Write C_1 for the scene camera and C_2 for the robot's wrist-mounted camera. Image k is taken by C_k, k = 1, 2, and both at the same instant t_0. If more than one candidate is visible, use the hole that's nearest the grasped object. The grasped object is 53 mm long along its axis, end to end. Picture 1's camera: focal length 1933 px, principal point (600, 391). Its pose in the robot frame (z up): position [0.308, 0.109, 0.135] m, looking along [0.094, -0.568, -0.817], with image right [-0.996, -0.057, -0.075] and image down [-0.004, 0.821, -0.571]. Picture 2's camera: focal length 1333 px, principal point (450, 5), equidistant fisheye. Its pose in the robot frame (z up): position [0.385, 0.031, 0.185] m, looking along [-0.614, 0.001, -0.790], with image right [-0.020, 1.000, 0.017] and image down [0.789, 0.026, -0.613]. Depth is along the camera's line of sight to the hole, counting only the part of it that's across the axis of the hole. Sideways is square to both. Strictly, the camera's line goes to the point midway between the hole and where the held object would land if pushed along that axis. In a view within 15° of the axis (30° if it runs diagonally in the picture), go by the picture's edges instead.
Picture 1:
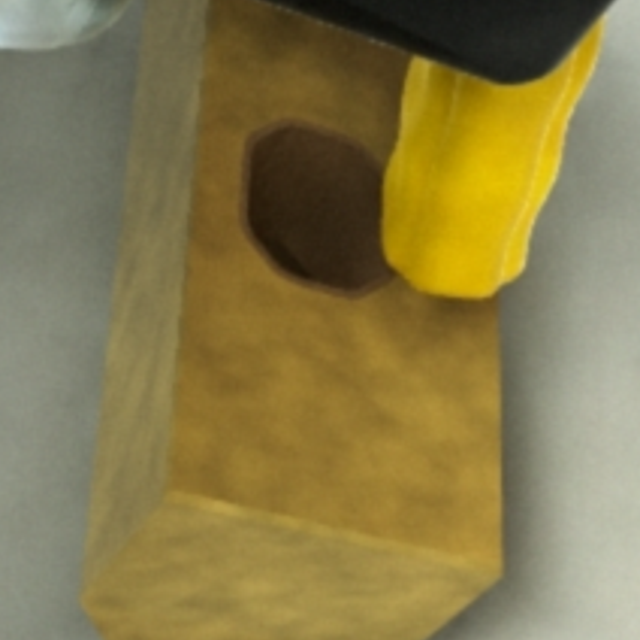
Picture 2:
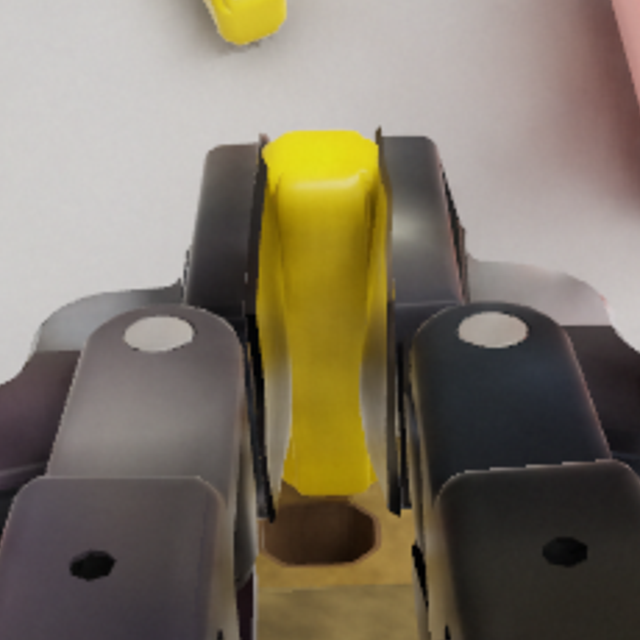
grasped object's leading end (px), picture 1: (447, 240)
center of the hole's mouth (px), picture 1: (321, 206)
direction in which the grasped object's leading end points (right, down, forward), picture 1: [-0.23, 0.53, 0.82]
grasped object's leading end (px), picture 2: (332, 469)
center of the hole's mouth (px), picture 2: (318, 533)
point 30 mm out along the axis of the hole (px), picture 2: (312, 324)
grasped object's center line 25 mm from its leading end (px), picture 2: (326, 341)
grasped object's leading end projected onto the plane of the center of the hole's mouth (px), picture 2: (332, 489)
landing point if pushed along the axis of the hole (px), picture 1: (428, 262)
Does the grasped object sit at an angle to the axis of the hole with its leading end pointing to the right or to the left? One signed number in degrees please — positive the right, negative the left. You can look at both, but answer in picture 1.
16
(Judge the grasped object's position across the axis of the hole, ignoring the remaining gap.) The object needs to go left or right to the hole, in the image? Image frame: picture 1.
Left
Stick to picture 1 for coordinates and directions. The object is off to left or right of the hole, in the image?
Right
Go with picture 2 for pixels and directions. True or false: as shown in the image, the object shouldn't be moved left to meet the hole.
False
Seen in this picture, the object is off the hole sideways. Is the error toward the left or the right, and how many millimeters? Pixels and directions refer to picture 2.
Toward the right, 1.9 mm
